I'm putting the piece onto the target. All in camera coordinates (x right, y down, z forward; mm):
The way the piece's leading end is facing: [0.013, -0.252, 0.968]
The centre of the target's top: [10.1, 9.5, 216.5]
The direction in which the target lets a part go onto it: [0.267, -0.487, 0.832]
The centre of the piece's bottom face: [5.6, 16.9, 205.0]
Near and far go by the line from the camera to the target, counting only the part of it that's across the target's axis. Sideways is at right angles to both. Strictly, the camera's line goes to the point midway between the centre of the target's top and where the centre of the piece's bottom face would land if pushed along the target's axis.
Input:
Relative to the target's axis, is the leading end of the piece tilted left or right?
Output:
Left

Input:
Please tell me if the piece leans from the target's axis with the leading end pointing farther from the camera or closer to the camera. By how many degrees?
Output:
Farther, 20°

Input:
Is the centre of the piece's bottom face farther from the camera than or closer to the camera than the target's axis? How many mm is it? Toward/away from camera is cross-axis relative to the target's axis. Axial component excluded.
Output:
Farther, 0.7 mm
